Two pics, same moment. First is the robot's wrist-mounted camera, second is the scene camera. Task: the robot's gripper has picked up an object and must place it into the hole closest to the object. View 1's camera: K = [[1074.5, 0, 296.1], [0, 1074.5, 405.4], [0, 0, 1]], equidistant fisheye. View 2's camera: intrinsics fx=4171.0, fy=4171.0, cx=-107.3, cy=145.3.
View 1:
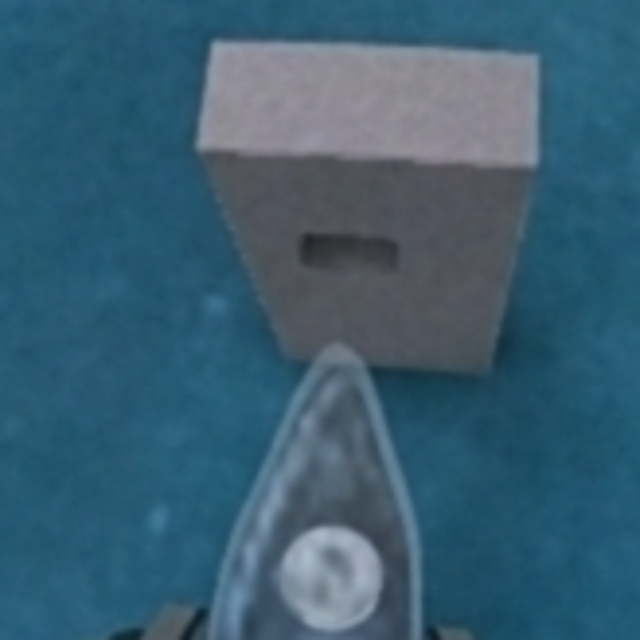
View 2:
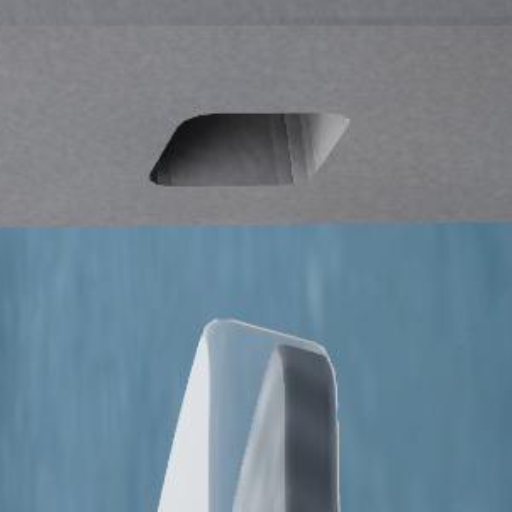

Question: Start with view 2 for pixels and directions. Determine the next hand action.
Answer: Tilt the object's tail end 13.3° right and 6.4° to the far side, pivoting on its leading end. Twist it 5.9° counterclockwise, as seen from its tail end. Then slide it straight in.

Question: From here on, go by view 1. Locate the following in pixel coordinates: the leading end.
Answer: (338, 356)

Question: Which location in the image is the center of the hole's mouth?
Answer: (347, 254)

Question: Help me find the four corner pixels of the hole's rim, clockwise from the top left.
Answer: (291, 232), (397, 238), (399, 274), (302, 268)

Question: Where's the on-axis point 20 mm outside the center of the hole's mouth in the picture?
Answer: (338, 354)

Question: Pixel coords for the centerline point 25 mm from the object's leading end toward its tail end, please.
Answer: (327, 479)

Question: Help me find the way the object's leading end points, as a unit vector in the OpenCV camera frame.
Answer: [0.09, -0.88, 0.47]

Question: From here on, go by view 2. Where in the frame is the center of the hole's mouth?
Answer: (247, 150)

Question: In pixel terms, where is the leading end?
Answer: (268, 328)

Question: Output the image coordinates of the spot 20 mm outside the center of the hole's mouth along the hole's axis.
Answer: (270, 324)

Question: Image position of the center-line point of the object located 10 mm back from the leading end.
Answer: (256, 414)

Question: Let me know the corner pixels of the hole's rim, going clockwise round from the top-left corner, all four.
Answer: (185, 113), (356, 112), (307, 185), (142, 186)

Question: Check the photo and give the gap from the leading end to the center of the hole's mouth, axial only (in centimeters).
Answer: 2.04

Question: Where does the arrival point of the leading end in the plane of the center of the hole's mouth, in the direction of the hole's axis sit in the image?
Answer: (245, 150)

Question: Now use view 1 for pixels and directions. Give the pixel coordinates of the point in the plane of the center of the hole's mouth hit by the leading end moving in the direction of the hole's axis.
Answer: (347, 253)
